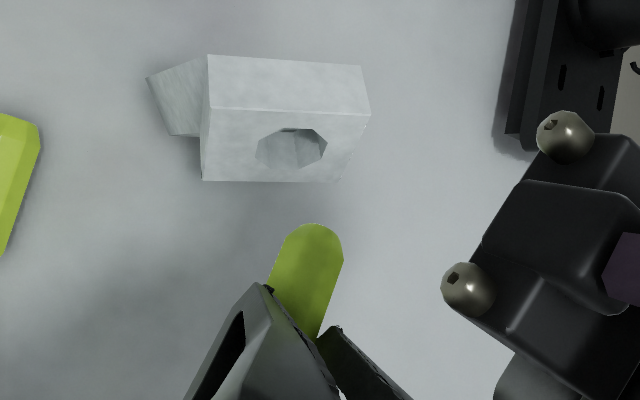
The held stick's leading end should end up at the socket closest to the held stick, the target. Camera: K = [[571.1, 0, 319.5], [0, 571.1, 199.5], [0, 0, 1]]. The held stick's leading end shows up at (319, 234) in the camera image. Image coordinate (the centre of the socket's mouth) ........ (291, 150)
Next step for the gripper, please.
Swing the held stick's rear end 26 degrees right and 5 degrees to the far side, pivoting on its leading end. Move the held stick 5 mm left. Then push it straight in.
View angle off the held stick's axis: 62 degrees
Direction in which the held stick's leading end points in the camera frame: [0.32, -0.79, 0.52]
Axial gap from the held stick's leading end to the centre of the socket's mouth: 32 mm
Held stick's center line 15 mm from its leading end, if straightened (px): (326, 279)
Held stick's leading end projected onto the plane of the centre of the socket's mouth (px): (307, 149)
